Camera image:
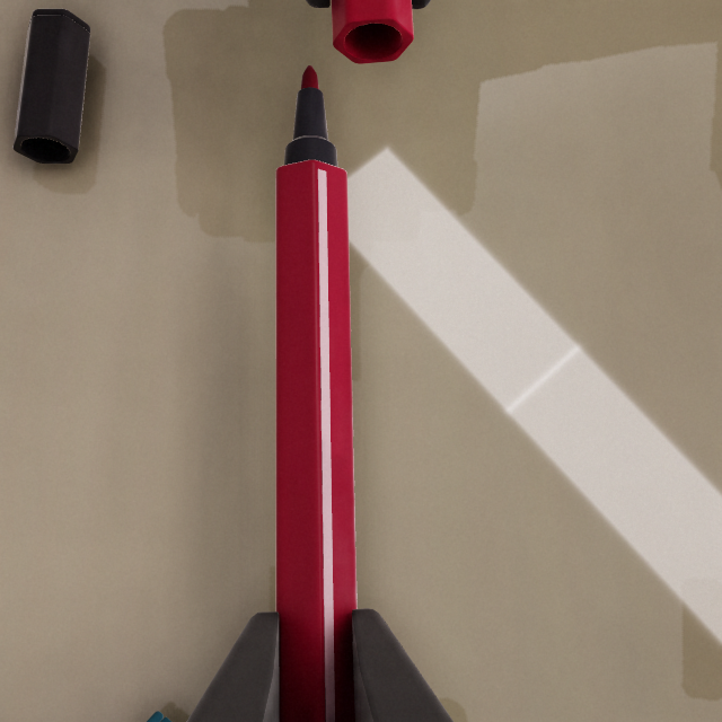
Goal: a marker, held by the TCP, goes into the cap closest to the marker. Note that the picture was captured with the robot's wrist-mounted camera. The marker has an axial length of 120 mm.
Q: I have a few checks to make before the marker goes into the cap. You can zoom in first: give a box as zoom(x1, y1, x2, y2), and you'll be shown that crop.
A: zoom(210, 0, 510, 300)
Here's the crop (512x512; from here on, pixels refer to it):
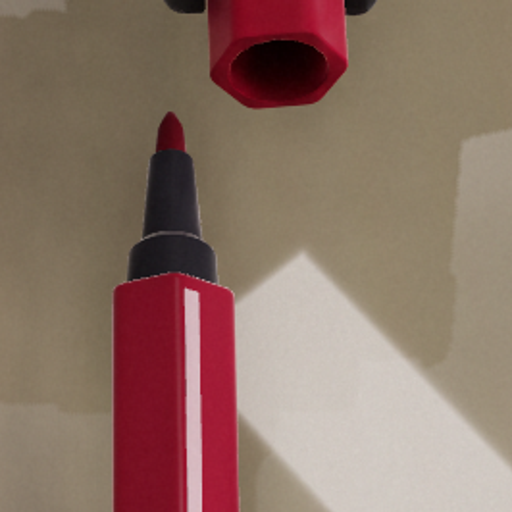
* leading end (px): (170, 112)
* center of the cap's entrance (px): (278, 72)
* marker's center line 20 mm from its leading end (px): (173, 329)
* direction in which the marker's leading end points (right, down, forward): [-0.02, -0.97, 0.23]
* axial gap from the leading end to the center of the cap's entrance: 1.4 mm
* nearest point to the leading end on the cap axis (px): (279, 87)
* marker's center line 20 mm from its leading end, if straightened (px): (176, 327)
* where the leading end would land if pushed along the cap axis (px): (170, 97)
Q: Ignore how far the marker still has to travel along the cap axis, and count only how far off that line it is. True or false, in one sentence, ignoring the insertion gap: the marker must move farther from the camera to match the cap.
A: False, it must not move farther from the camera.
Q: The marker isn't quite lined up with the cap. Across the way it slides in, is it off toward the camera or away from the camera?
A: away
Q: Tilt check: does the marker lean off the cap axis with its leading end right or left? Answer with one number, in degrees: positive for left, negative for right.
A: -0.8
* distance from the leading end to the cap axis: 9.7 mm
